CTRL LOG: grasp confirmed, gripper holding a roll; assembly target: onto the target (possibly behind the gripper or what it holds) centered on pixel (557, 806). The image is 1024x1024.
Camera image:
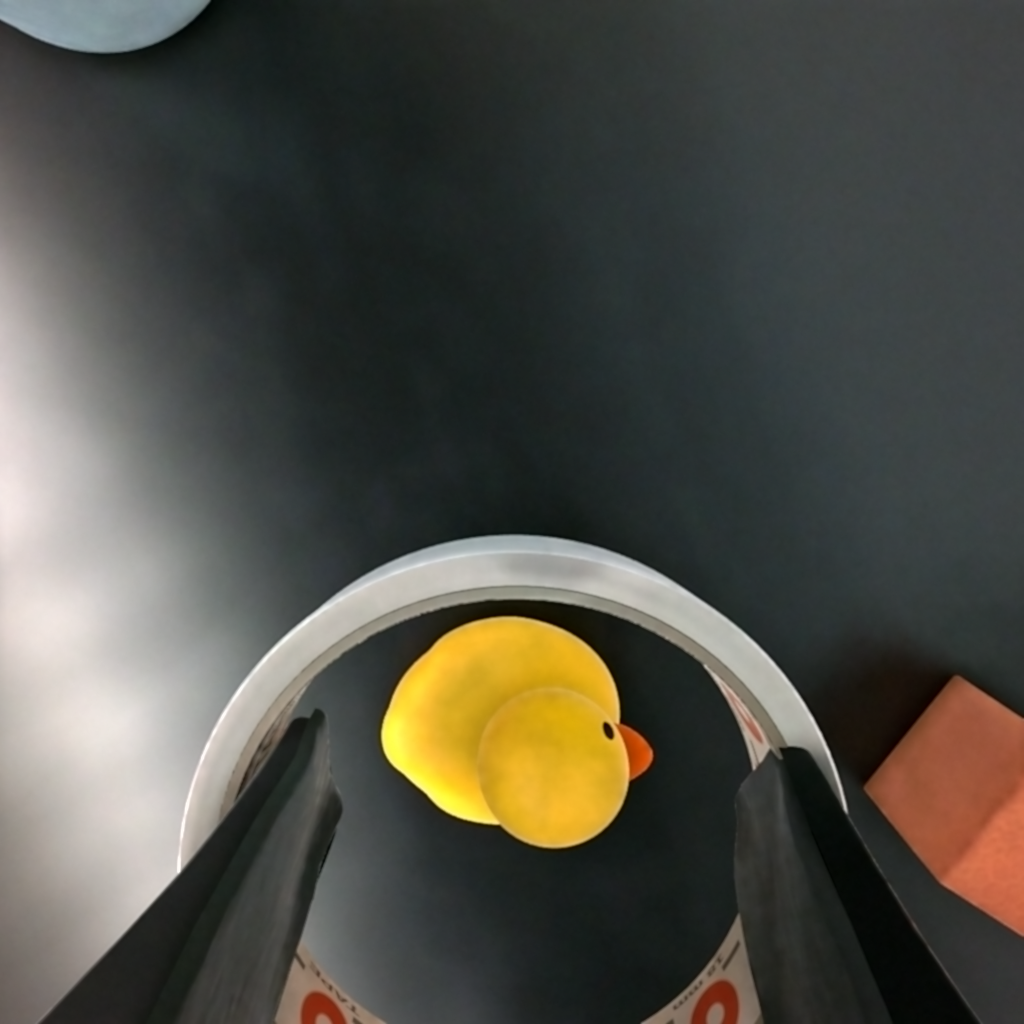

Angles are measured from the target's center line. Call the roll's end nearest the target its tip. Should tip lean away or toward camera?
toward
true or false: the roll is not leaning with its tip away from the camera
false
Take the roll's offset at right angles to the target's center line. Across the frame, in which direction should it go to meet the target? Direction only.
right
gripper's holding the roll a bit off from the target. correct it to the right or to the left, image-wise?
to the right
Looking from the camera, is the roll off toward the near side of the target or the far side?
Near side
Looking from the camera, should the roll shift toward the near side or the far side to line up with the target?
Far side
